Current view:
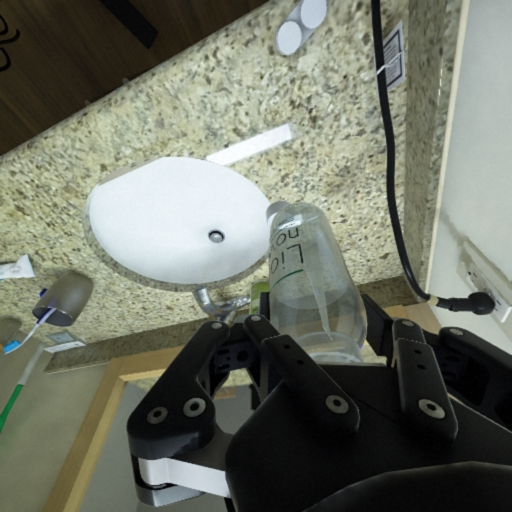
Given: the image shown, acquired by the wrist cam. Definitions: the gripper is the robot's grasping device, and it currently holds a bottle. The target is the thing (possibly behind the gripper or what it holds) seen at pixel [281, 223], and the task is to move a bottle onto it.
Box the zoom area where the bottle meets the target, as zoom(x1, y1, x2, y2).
zoom(190, 120, 430, 360)
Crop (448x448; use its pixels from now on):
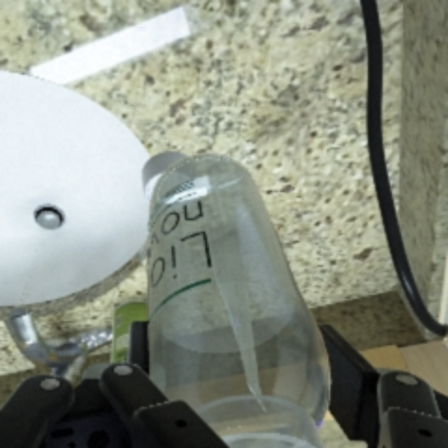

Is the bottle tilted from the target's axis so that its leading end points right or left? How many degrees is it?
0°

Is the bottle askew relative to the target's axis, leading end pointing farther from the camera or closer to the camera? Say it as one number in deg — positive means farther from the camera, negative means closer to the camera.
6

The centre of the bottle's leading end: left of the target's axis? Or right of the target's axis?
Right

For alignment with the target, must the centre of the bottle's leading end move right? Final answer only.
No

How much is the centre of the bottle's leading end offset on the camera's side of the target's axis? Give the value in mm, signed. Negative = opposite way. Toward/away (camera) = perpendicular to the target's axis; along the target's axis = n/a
19.7

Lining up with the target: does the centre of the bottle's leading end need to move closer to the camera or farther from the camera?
Farther

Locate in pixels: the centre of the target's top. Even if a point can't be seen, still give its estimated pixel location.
[170, 193]

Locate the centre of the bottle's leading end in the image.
[202, 199]

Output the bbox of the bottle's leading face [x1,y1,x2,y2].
[151, 152, 255, 240]

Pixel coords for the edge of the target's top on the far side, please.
[174, 213]

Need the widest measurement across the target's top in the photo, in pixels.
54 px

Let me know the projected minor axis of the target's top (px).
43 px

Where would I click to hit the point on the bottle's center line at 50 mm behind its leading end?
[213, 259]

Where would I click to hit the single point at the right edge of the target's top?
[197, 189]

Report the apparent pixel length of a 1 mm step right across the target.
1.6

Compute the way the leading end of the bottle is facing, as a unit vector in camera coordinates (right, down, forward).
[0.04, -0.62, 0.78]

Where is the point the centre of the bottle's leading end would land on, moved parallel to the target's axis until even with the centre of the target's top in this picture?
[195, 161]
